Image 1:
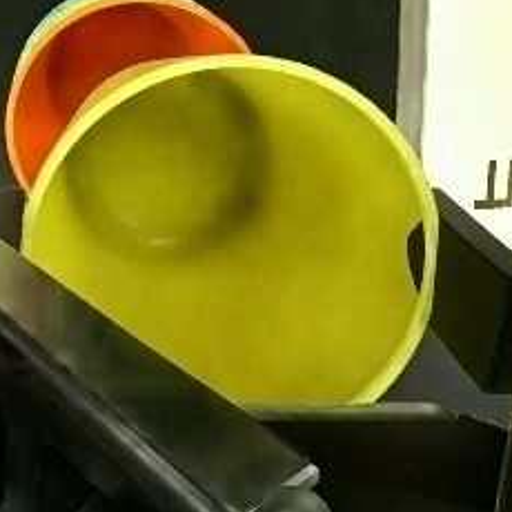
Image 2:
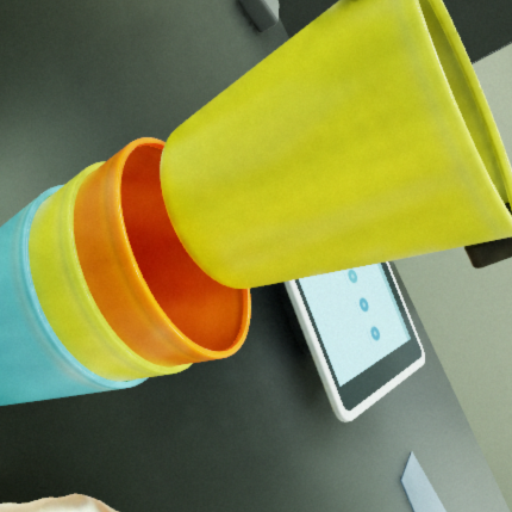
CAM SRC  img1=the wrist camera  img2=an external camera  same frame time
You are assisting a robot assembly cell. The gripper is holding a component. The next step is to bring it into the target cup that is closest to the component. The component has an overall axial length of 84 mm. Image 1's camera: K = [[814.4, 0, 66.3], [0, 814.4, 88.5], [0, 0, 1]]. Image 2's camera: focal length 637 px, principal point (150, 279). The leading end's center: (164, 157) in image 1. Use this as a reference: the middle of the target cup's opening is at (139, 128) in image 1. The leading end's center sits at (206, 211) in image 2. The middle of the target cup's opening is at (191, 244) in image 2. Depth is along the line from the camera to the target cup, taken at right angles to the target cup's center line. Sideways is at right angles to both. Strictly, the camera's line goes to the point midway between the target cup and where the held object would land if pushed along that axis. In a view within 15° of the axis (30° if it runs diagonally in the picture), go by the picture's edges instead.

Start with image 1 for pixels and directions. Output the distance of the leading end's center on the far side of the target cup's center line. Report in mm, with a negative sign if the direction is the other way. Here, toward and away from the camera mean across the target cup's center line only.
8.4

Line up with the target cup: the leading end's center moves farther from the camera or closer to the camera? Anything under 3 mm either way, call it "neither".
closer

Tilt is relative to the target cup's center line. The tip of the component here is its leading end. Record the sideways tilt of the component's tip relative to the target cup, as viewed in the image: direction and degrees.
Left, 2°

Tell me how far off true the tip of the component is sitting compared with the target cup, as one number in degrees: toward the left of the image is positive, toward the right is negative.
2°

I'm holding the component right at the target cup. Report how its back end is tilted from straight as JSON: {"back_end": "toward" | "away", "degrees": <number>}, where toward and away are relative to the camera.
{"back_end": "toward", "degrees": 3}

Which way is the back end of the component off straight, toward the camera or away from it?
Toward the camera, by 3°.
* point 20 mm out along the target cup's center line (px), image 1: (146, 148)
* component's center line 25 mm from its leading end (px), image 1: (178, 181)
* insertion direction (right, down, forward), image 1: [-0.01, -0.22, 0.98]
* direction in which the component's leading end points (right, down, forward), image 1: [-0.03, -0.15, 0.99]
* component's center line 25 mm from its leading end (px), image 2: (271, 181)
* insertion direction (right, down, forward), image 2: [-0.79, 0.33, 0.52]
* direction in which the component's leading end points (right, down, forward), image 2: [-0.76, 0.31, 0.57]
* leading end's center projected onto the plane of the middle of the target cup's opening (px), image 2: (187, 220)
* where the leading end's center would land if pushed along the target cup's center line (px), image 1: (160, 149)

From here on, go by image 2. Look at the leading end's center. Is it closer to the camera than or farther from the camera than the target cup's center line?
farther

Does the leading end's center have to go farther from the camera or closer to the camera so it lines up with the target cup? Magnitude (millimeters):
4.4 mm closer
